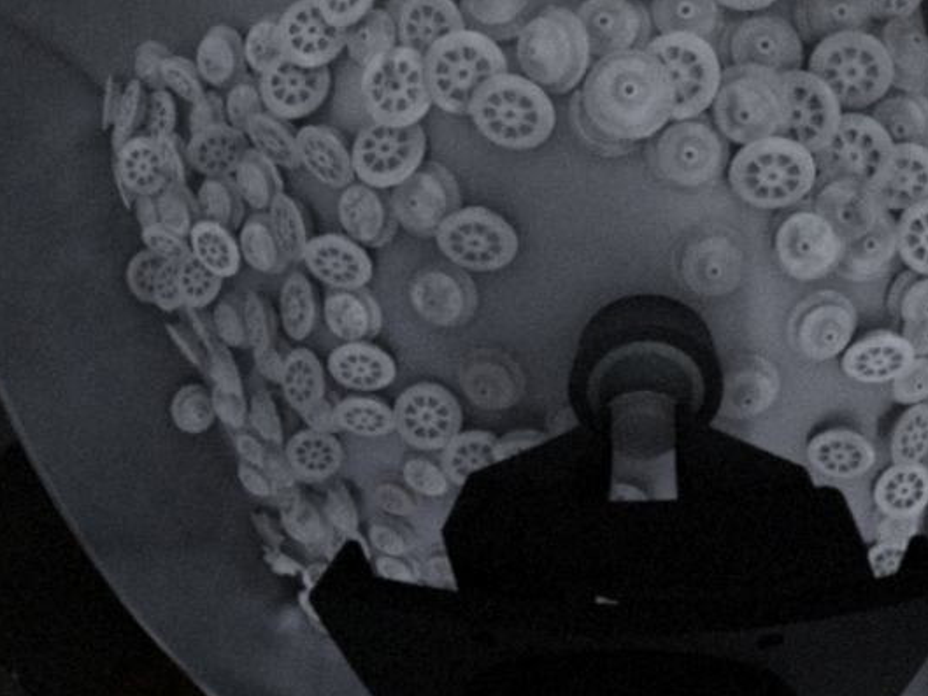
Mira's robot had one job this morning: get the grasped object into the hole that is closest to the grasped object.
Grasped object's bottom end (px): (643, 422)
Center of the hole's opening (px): (645, 393)
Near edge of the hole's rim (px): (646, 351)
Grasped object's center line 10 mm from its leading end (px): (643, 443)
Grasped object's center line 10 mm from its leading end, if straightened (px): (643, 440)
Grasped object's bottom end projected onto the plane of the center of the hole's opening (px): (643, 410)

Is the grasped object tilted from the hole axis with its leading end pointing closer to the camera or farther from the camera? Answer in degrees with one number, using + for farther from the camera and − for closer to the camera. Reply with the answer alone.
-8

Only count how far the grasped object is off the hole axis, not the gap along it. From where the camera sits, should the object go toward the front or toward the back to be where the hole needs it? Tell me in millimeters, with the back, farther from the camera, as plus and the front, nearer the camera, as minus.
-6.9 mm

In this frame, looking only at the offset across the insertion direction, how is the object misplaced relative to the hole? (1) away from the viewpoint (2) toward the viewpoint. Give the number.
1
